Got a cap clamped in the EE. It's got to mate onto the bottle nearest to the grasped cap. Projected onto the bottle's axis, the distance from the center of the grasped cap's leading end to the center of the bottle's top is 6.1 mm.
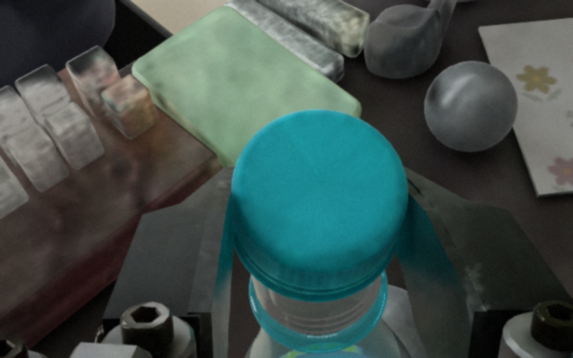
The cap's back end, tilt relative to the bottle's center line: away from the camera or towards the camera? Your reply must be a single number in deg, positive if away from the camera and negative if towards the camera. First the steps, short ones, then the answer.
Leading end at (314, 219)
10 mm back along its center line: (318, 199)
If it were straight, that would be at (312, 188)
The difference has a component of 10.5 px towards the camera
At about 4.62 px/mm, that's 10.5 / 4.62 = 2.3 mm
Its back end leans asin(2.3 / 10) = 13° that way, so its leading end points away from the camera
Answer: -13
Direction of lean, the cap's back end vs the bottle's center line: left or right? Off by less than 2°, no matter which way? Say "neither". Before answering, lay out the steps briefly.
Leading end at (314, 219)
10 mm back along its center line: (318, 199)
If it were straight, that would be at (312, 188)
The difference has a component of 4.9 px right
At about 5.67 px/mm, that's 4.9 / 5.67 = 0.9 mm
Its back end leans asin(0.9 / 10) = 5° that way, so its leading end points left
Answer: right
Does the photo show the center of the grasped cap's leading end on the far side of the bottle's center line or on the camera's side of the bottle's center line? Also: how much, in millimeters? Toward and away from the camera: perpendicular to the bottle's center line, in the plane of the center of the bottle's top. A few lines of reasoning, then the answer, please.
Leading end at (314, 219), bottle at (314, 248)
Gap along the axis ≈ 6.1 mm
Pushed straight on, it lands at (316, 236)
Its miss has a component of 12.6 px away from the camera
Scale that way ≈ 4.4 px/mm
Offset = 12.6 / 4.4 = 2.9 mm
Answer: 2.9 mm to the far side
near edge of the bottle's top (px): (319, 306)
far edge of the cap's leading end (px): (309, 143)
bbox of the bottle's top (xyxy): [253, 197, 377, 306]
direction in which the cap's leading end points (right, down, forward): [-0.02, 0.40, 0.92]
